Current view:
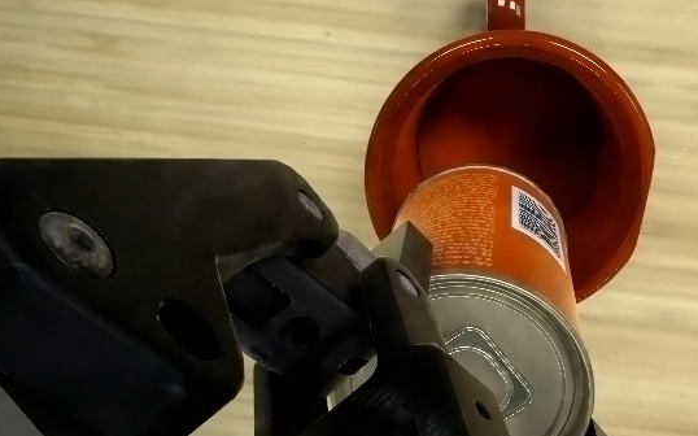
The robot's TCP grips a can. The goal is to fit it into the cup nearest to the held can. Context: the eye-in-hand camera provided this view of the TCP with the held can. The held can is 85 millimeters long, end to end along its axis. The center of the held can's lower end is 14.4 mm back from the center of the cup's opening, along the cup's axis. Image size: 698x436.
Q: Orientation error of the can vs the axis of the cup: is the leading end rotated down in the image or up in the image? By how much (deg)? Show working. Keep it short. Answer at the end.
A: Leading end at (478, 249)
50 mm back along its center line: (469, 320)
If it were straight, that would be at (470, 307)
The difference has a component of 13.2 px down in the image
At about 3.84 px/mm, that's 13.2 / 3.84 = 3.4 mm
Its back end leans asin(3.4 / 50) = 4° that way, so its leading end points up in the image
Answer: 4° up
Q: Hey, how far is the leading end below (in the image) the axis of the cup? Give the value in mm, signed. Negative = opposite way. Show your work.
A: Leading end at (478, 249), cup at (508, 185)
Gap along the axis ≈ 14.4 mm
Pushed straight in, it lands at (480, 237)
Its miss has a component of 52.2 px down in the image
Scale that way ≈ 3.08 px/mm
Offset = 52.2 / 3.08 = 16.9 mm
Answer: 16.9
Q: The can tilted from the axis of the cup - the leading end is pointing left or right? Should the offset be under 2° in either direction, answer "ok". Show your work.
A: Leading end at (478, 249)
50 mm back along its center line: (469, 320)
If it were straight, that would be at (470, 307)
The difference has a component of 0.3 px left
At about 4.11 px/mm, that's 0.3 / 4.11 = 0.1 mm
Its back end leans asin(0.1 / 50) = 0° that way
Answer: ok
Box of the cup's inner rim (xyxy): [377, 46, 643, 308]
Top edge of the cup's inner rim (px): (512, 45)
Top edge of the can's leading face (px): (479, 162)
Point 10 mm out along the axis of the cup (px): (508, 192)
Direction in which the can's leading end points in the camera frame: [0.07, -0.39, 0.92]
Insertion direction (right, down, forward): [0.07, -0.33, 0.94]
